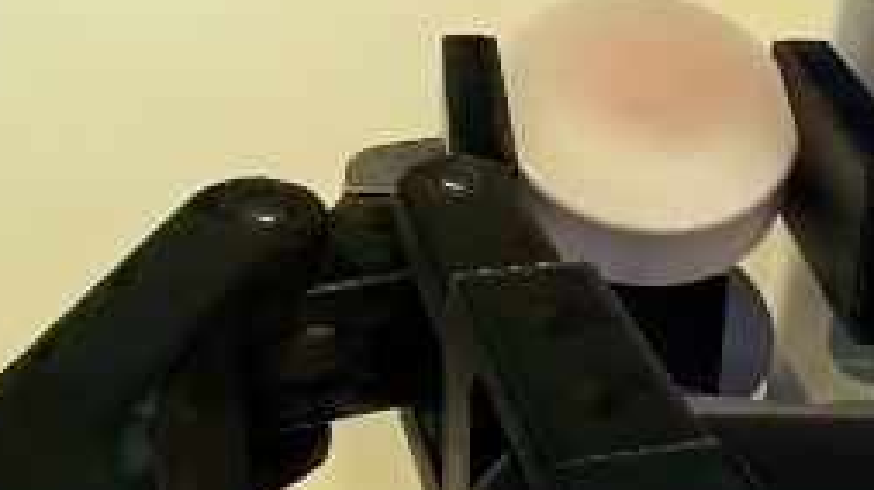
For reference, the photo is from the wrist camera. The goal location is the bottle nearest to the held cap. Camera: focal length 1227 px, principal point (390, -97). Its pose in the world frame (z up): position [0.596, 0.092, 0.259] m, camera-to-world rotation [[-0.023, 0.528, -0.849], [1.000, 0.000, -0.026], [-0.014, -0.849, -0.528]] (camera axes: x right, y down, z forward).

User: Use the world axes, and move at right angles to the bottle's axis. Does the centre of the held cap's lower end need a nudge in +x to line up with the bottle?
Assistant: yes
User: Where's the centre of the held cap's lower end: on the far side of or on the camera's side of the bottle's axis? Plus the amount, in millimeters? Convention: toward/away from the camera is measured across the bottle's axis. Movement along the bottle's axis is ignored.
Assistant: far side, 5.4 mm
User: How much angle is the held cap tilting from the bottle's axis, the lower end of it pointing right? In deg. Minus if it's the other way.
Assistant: -2
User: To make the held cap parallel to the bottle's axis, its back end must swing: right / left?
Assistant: left
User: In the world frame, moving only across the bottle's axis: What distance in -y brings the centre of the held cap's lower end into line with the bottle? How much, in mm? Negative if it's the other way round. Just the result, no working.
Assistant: -3.5
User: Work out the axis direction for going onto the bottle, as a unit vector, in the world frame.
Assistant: [0.00, 0.00, -1.00]
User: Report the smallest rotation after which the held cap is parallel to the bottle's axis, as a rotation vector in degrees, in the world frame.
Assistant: [0, -10, 0]
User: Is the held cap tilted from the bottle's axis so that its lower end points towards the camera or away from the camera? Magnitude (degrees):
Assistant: away, 10 degrees
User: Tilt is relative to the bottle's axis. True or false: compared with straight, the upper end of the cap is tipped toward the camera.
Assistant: True
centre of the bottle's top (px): (647, 315)
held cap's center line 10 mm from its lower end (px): (640, 108)
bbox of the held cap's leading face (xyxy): [484, 43, 784, 288]
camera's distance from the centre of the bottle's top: 18.6 cm
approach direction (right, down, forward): [0.01, 0.85, 0.53]
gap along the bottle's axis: 24.4 mm
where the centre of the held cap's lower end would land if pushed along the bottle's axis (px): (616, 279)
